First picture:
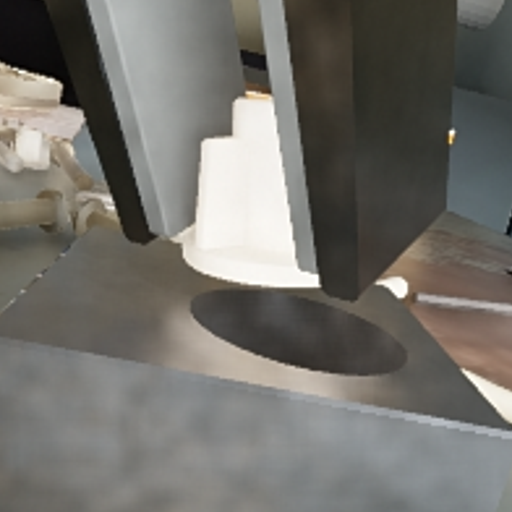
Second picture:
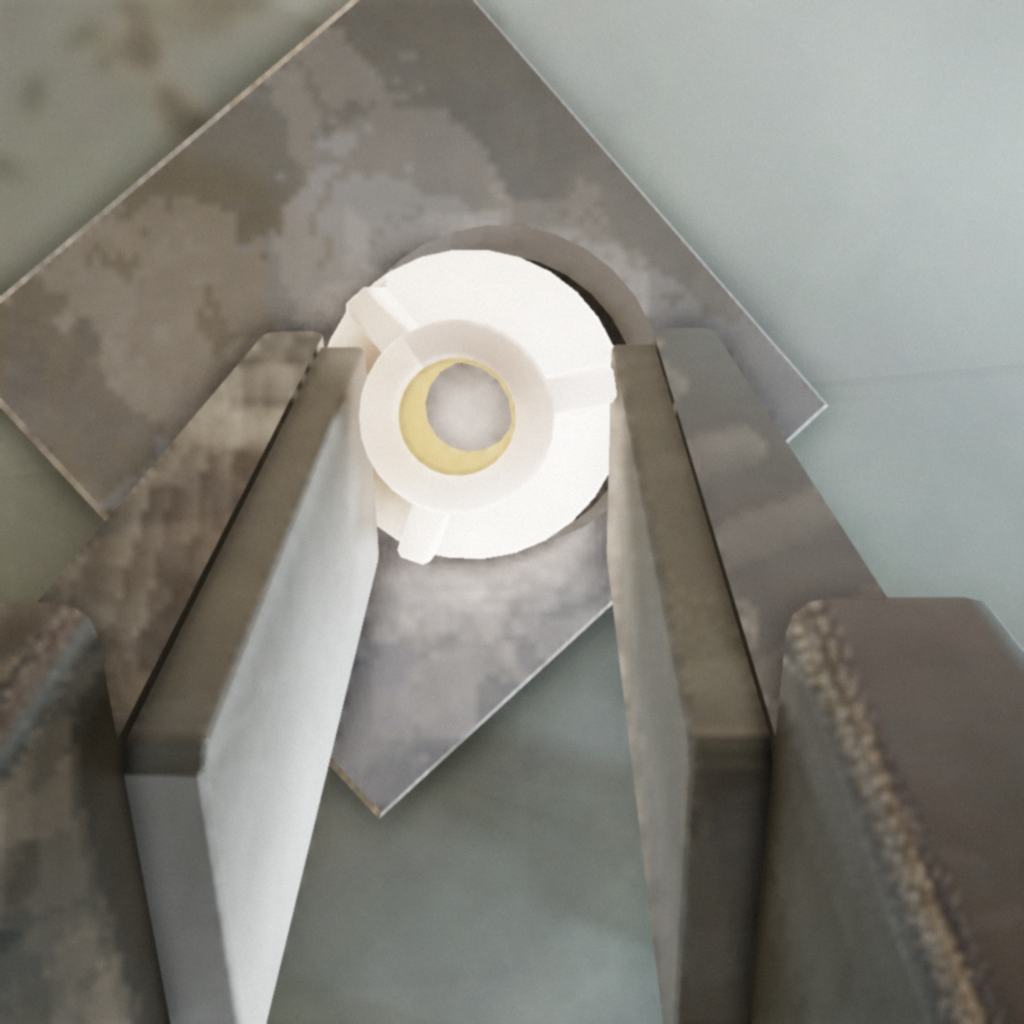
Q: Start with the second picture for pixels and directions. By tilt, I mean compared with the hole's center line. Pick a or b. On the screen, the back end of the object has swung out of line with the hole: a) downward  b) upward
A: a
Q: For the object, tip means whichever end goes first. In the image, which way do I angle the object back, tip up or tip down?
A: Tip down
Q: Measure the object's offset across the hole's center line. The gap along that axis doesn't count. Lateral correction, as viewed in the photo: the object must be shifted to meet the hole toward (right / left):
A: Right
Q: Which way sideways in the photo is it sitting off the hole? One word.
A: left
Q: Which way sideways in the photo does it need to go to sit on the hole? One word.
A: right
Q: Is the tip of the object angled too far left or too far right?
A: Too far right
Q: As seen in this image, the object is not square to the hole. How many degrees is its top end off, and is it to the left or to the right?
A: 7 degrees, to the left
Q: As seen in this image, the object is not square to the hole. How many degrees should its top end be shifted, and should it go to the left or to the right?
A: 7 degrees, to the right
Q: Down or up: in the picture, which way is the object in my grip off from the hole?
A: down
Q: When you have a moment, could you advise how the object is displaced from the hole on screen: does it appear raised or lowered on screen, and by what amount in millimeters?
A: Lowered, 2.5 mm
